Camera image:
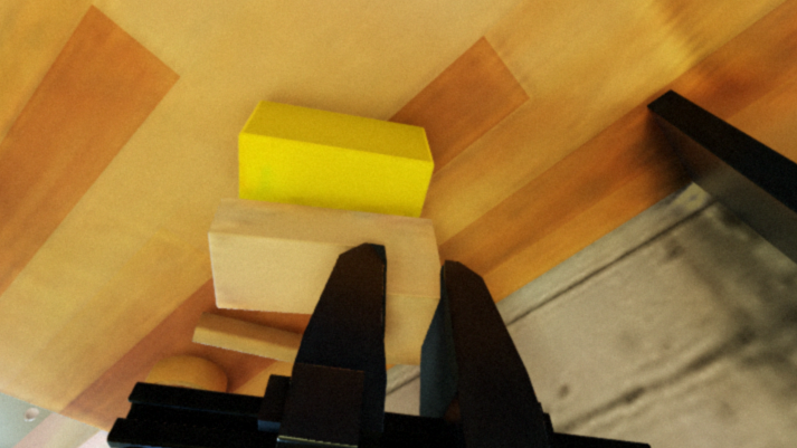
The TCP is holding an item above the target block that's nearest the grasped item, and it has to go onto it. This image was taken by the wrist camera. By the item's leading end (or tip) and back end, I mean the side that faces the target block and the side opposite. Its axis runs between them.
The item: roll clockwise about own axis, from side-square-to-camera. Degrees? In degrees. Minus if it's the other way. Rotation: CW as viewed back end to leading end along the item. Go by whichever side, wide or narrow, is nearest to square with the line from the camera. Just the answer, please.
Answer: 1
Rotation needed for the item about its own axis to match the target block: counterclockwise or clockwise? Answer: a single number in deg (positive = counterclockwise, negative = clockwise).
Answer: -1
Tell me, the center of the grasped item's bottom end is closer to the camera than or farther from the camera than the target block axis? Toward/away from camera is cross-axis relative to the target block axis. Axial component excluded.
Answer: farther
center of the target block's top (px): [334, 189]
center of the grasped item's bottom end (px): [327, 245]
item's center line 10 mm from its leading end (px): [324, 270]
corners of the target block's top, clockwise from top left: [237, 132], [436, 163], [415, 236], [237, 213]
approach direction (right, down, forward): [-0.05, -0.56, 0.83]
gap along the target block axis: 18 mm
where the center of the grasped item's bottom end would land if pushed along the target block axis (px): [331, 210]
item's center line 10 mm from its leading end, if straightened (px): [324, 267]
